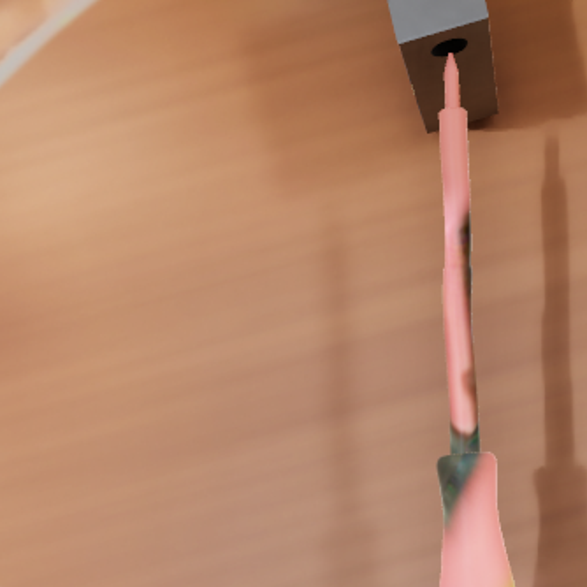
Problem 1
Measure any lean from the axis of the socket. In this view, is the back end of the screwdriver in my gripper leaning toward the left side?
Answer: Yes
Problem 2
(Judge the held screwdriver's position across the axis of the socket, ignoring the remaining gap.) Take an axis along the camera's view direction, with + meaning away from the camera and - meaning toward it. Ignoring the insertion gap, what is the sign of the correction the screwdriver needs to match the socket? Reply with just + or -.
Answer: +
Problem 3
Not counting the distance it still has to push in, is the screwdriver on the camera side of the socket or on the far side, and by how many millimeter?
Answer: On the camera side, 3.5 mm.
